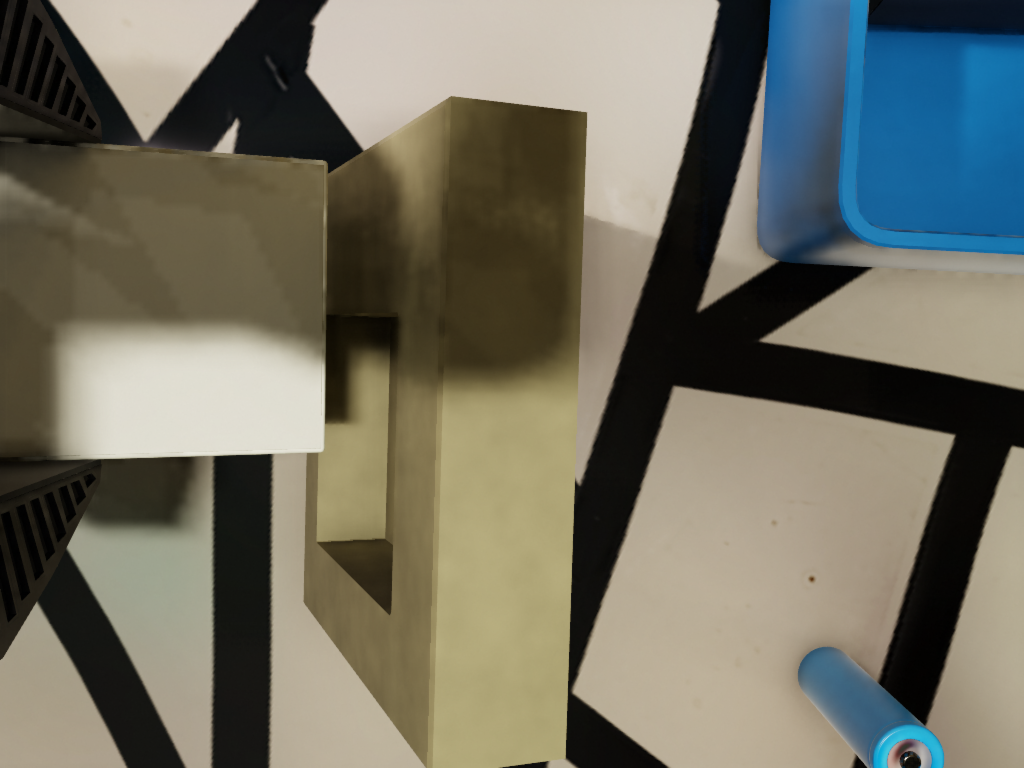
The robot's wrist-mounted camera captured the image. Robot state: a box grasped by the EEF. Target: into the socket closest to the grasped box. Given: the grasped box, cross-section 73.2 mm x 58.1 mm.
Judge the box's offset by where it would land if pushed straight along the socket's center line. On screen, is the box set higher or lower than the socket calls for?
higher
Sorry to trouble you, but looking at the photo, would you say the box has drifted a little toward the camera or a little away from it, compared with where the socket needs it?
away
